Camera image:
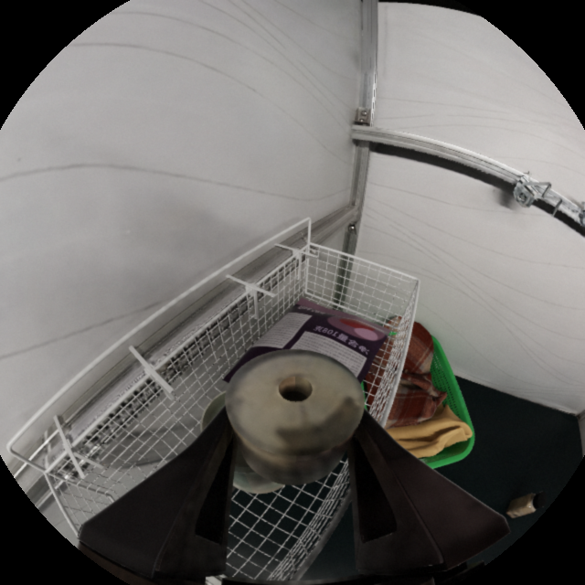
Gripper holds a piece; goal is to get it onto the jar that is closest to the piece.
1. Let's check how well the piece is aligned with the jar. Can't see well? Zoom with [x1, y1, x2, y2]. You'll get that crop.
[140, 285, 440, 585]
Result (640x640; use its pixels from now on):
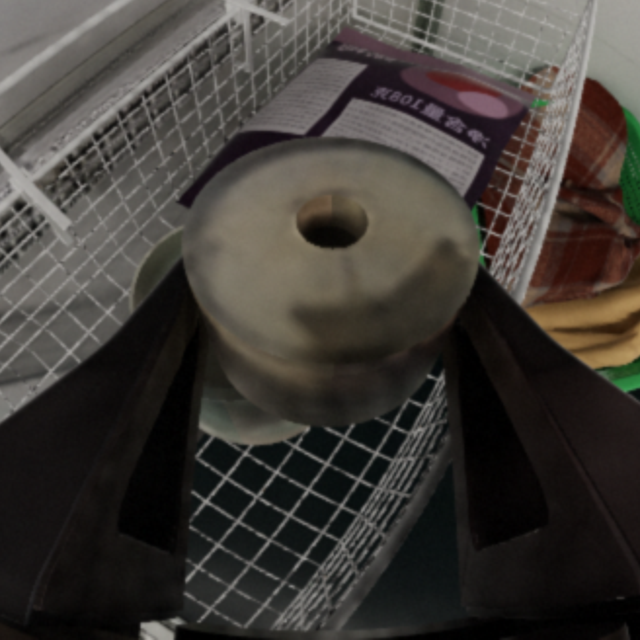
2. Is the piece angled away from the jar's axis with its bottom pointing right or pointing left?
left
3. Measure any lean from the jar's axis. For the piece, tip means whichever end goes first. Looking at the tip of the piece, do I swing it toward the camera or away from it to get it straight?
Away
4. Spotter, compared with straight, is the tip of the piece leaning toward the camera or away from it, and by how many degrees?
Toward the camera, 11°
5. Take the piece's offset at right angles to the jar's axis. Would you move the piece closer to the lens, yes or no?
No
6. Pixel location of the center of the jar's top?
[221, 296]
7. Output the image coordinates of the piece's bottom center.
[327, 323]
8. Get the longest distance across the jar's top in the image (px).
190 px
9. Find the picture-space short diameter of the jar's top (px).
172 px
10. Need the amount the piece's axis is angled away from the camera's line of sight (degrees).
29 degrees
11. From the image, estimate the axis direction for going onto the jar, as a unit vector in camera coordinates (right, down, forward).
[-0.03, 0.80, 0.61]
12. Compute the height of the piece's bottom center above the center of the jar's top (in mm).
6 mm
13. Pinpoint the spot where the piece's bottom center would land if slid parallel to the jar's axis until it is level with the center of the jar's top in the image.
[326, 330]
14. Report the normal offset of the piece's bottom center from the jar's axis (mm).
26 mm
